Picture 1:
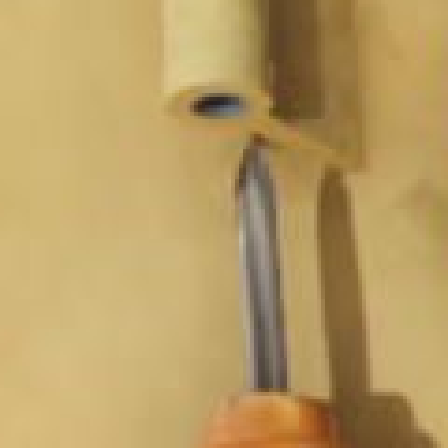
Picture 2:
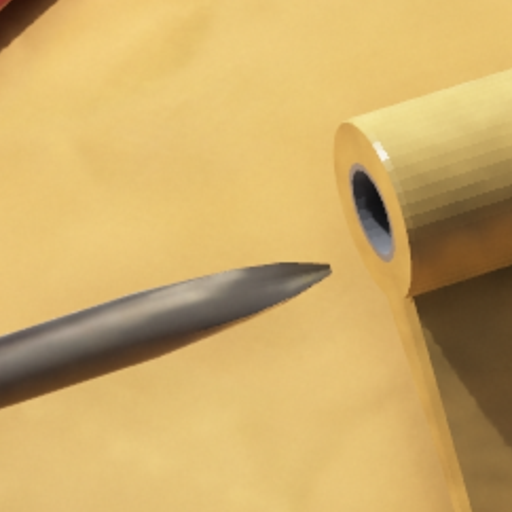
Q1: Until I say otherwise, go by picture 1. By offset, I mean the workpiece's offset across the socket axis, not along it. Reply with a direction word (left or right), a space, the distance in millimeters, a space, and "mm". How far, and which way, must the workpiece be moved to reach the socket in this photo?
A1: left 4.7 mm
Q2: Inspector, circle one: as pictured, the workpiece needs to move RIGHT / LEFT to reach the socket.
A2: Left
